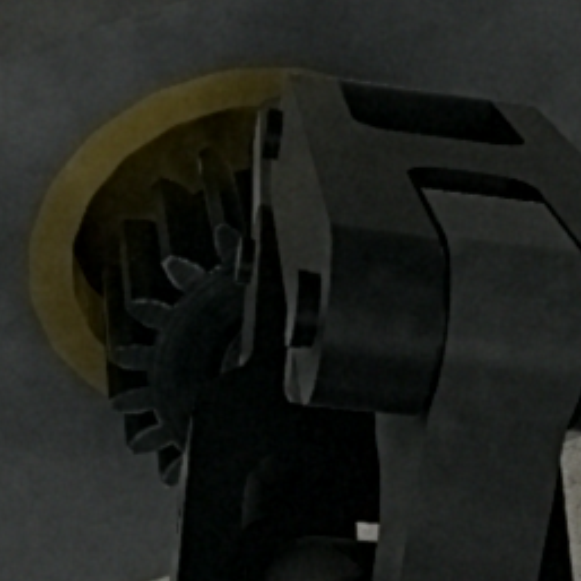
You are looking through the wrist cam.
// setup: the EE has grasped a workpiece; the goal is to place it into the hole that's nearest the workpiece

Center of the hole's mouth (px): (253, 258)
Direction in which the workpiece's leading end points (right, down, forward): [-0.22, -0.44, 0.87]

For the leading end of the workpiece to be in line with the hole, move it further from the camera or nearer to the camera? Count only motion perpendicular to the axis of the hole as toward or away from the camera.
Nearer

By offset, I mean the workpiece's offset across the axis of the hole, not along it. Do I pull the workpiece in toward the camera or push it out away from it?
Pull it in toward the camera, 3.1 mm.
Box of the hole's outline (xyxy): [72, 105, 426, 395]

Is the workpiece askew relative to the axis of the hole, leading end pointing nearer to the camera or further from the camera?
Further

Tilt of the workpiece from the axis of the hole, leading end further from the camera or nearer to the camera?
Further
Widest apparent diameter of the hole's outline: 360 px
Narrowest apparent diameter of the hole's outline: 284 px
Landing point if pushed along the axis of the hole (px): (277, 269)
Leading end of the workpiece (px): (281, 283)
